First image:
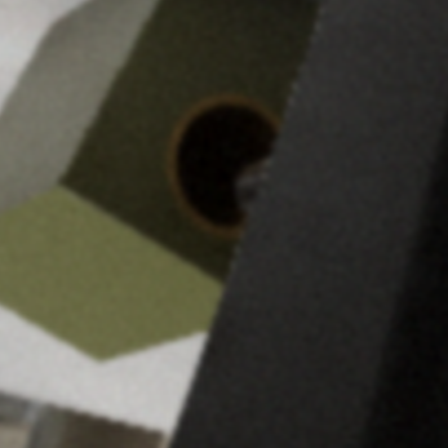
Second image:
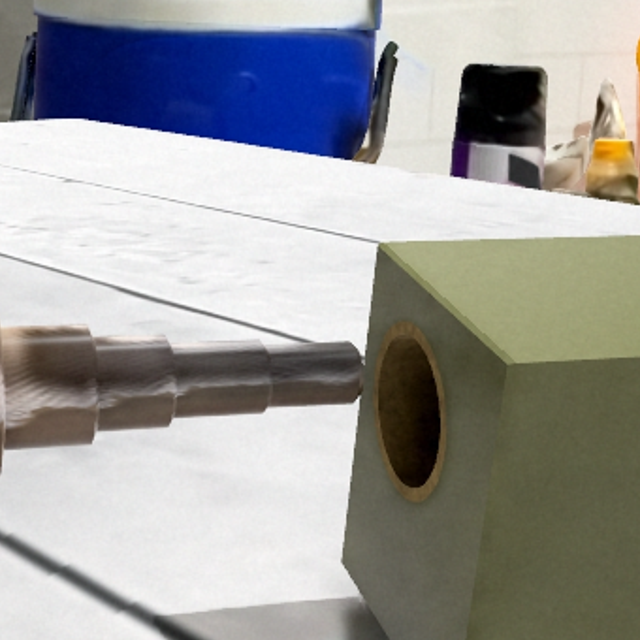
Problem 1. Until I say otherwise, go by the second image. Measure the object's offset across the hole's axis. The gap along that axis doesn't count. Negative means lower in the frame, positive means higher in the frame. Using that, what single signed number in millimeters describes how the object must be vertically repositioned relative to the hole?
-4 mm

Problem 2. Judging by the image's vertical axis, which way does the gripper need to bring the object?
Down

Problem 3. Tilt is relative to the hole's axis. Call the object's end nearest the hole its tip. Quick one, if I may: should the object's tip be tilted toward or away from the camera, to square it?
Away

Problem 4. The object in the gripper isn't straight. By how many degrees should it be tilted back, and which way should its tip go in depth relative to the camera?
4°, tip away from the camera

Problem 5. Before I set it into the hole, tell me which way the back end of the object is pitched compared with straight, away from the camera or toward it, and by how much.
Away from the camera by 4°
